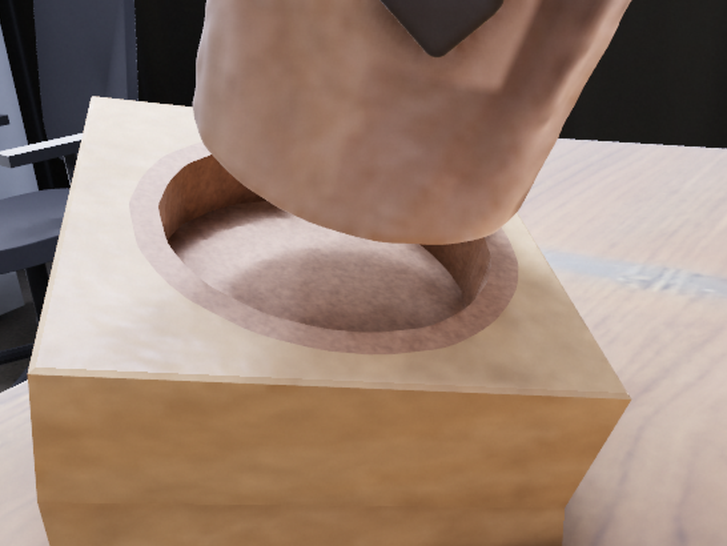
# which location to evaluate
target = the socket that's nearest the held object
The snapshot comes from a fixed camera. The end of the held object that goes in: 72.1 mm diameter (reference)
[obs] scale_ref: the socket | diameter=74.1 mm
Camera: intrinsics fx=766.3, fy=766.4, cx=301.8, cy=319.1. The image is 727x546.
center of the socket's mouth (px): (327, 223)
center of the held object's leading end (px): (360, 141)
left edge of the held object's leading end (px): (196, 91)
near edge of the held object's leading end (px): (338, 237)
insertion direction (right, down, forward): [-0.17, 0.77, 0.62]
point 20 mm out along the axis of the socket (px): (345, 141)
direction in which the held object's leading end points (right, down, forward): [-0.24, 0.71, 0.67]
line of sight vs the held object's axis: 62 degrees
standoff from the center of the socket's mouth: 18.8 mm
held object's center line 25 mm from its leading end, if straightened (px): (388, 21)
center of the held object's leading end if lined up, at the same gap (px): (344, 146)
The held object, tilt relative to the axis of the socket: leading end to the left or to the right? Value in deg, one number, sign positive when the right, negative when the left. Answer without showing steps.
-5
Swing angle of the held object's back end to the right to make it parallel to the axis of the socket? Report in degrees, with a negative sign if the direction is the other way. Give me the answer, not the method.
-5
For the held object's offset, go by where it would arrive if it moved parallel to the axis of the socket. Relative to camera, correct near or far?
Near
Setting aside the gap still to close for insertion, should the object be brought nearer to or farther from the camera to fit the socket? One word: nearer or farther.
nearer
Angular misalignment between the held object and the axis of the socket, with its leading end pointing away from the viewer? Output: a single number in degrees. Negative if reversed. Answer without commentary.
3
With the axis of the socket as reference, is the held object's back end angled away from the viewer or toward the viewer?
toward
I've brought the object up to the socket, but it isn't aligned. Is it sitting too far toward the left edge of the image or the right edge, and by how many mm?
The right edge, 2.9 mm
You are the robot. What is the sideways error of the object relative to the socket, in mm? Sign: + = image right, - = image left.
+2.9 mm
